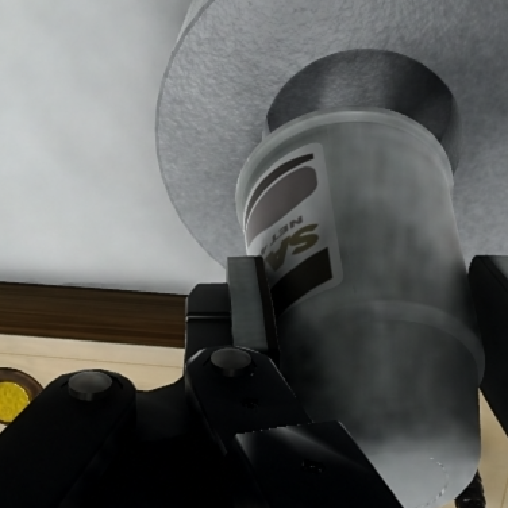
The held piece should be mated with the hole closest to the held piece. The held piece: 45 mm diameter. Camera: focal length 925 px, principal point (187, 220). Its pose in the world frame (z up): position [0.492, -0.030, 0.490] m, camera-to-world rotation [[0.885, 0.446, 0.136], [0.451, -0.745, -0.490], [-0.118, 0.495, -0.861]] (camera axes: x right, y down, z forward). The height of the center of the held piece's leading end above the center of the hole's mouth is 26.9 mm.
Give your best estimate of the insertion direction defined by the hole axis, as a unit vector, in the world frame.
[0.00, 0.00, -1.00]
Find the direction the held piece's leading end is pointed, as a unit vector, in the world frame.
[-0.18, 0.13, -0.97]
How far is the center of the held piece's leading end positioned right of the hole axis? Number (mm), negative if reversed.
-5.0
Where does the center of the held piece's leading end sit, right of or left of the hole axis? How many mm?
Left, 5.0 mm
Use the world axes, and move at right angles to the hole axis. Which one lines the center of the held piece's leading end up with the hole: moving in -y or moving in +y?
+y
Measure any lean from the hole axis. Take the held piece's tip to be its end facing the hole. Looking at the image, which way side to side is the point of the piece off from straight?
Left
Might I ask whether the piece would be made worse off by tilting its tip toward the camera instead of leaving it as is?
Yes
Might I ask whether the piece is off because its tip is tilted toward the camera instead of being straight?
Yes
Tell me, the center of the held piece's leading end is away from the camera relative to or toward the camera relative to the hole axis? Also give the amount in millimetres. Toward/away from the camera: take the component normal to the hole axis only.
Toward, 1.7 mm
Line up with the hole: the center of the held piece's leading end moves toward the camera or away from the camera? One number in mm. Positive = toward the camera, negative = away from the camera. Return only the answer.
-1.7
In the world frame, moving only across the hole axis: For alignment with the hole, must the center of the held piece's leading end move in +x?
Yes
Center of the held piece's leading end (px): (342, 192)
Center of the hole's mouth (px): (361, 143)
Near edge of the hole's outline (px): (354, 49)
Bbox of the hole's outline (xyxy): [262, 48, 463, 229]
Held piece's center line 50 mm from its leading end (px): (376, 379)
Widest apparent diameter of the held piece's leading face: 217 px
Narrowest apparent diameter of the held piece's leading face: 163 px
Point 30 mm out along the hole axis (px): (367, 204)
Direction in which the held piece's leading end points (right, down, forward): [0.01, -0.66, 0.75]
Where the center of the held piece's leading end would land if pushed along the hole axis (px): (339, 139)
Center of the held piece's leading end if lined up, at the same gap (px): (366, 197)
